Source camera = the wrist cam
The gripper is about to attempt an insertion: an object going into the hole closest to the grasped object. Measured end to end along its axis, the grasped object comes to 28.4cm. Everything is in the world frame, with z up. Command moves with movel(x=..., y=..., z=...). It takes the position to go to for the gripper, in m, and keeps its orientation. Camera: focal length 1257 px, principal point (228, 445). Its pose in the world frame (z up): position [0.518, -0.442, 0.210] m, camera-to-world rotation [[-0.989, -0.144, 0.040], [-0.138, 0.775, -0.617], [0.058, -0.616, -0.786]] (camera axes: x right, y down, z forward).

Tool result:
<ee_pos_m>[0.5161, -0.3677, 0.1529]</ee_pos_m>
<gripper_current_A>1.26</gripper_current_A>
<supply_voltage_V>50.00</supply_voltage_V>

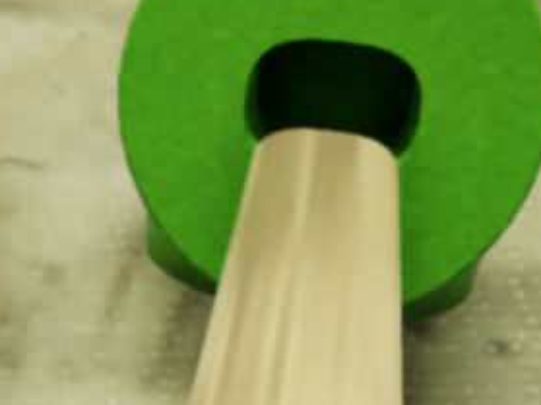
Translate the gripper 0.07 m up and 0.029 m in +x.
movel(x=0.5451, y=-0.3677, z=0.2229)
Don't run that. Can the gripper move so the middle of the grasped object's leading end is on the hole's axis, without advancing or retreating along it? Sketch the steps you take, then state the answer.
Now at [0.5161, -0.3677, 0.1529]
Move by [0.0002, -0.0043, 0.0086]
x: 0.5161 + 0.0002 = 0.5163
y: -0.3677 - 0.0043 = -0.3720
z: 0.1529 + 0.0086 = 0.1615
Answer: movel(x=0.5163, y=-0.3720, z=0.1615)
